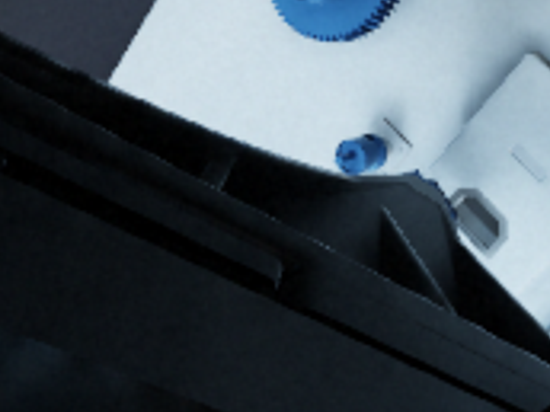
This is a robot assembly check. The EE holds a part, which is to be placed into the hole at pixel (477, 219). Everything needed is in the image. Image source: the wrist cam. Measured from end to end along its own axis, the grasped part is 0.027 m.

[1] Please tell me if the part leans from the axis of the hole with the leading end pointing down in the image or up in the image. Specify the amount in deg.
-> Unclear from this view: probably between 15.0° up and 22.0° down. A closer look or another angle would help.
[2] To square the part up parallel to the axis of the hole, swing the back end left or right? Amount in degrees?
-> Can't tell exactly from this view: probably between 4.0° left and 33.0° right. I'd look again from closer, or from another side.
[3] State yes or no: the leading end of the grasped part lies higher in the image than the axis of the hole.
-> yes
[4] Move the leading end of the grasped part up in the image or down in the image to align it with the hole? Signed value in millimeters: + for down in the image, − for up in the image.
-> 7.5
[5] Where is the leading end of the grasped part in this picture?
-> x=437, y=202
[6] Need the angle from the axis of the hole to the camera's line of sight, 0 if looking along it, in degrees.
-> 24.8
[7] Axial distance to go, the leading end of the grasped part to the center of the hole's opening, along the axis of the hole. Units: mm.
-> Can't tell exactly at this size: roughly 4 to 23 mm. A closer look would help.
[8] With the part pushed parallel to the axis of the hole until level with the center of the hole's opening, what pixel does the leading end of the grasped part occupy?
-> x=452, y=194
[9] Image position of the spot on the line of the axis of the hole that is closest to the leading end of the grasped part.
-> x=464, y=229
